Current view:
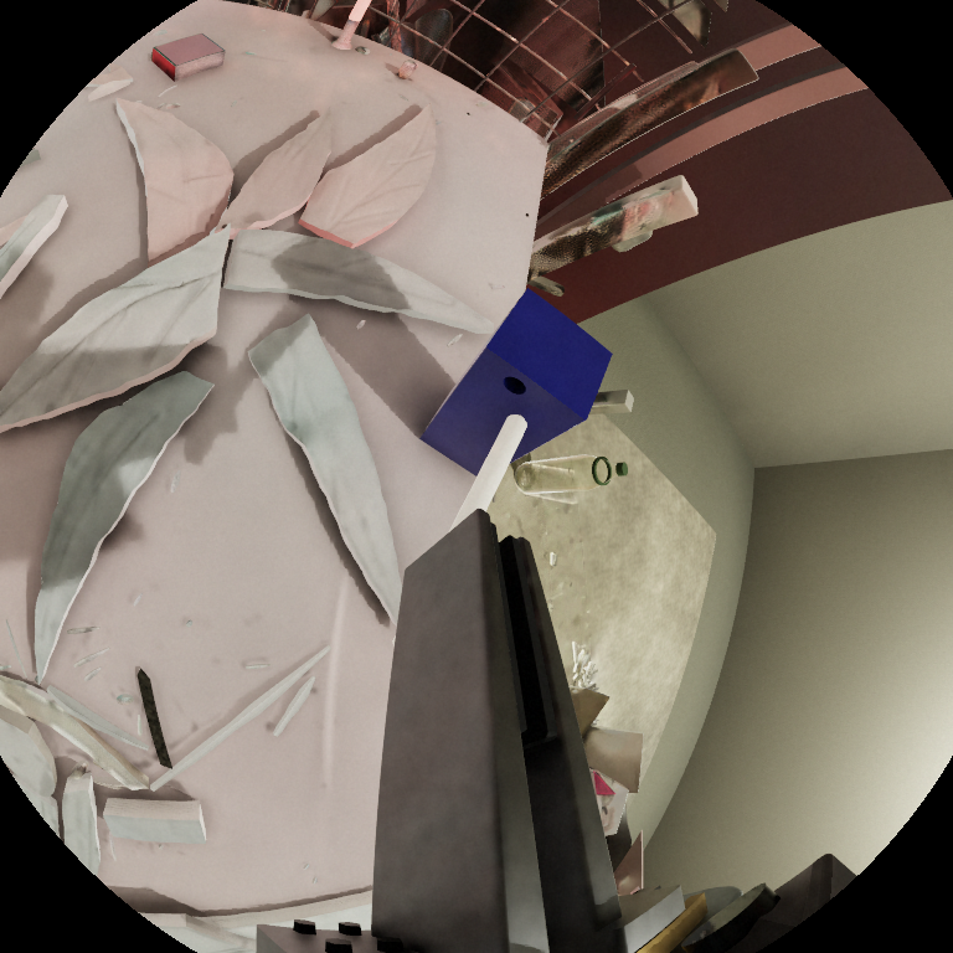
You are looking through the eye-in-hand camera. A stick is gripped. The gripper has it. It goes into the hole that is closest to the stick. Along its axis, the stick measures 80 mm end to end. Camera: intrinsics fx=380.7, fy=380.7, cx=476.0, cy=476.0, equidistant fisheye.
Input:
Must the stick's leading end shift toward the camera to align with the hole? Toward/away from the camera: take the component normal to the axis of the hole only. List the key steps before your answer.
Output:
Leading end at (519, 418), hole at (514, 385)
Gap along the axis ≈ 4.3 mm
Pushed straight in, it lands at (524, 408)
Its miss has a component of 15.3 px away from the camera
Scale that way ≈ 1.78 px/mm
Offset = 15.3 / 1.78 = 8.6 mm
So: yes
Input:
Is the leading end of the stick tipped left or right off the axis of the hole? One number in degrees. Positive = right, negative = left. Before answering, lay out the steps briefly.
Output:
Leading end at (519, 418)
30 mm back along its center line: (479, 498)
If it were straight, that would be at (477, 495)
The difference has a component of 3.0 px right
At about 3.41 px/mm, that's 3.0 / 3.41 = 0.9 mm
Its rear end leans asin(0.9 / 30) = 2° that way, so its leading end points left
So: -2
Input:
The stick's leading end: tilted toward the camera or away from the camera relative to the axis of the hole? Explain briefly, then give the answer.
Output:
Leading end at (519, 418)
30 mm back along its center line: (479, 498)
If it were straight, that would be at (477, 495)
The difference has a component of 1.8 px away from the camera
At about 1.12 px/mm, that's 1.8 / 1.12 = 1.6 mm
Its rear end leans asin(1.6 / 30) = 3° that way, so its leading end points toward the camera
So: toward
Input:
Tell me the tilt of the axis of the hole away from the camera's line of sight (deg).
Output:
54°
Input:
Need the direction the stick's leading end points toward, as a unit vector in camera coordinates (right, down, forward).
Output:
[0.43, -0.84, 0.32]
